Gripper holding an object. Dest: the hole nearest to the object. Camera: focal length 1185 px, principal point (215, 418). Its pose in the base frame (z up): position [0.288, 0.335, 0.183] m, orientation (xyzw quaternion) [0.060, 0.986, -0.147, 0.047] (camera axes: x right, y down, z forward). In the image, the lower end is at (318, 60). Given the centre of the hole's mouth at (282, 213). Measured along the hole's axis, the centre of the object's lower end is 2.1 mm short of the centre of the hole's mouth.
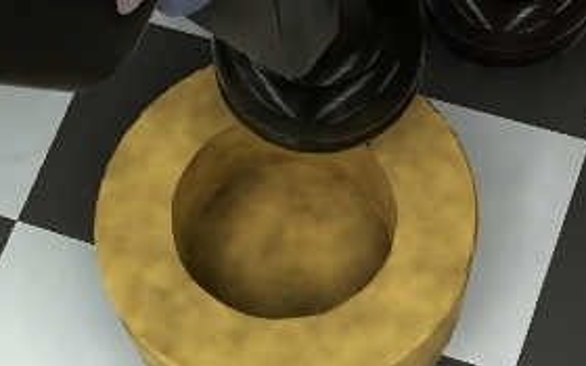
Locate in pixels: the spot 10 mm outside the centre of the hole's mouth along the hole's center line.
(278, 177)
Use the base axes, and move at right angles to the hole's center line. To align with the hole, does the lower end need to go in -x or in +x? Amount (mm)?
+x, 8 mm
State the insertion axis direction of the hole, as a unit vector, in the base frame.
[0.00, 0.00, -1.00]
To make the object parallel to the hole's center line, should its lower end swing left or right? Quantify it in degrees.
right, 1 degree
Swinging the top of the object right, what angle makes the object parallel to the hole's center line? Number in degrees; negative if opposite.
-1
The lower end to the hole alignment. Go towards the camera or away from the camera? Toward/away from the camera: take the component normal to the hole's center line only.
towards
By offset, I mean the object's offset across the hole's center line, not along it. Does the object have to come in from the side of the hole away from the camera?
Yes
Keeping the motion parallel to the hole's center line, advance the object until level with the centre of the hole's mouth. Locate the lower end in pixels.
(318, 69)
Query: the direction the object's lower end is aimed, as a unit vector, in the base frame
[0.01, -0.08, -1.00]
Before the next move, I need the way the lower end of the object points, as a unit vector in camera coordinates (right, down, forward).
[0.09, 0.21, 0.97]
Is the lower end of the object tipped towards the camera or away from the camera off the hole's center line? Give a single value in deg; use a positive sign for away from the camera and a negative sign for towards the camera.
5
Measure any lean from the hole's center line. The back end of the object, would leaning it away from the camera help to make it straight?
Yes
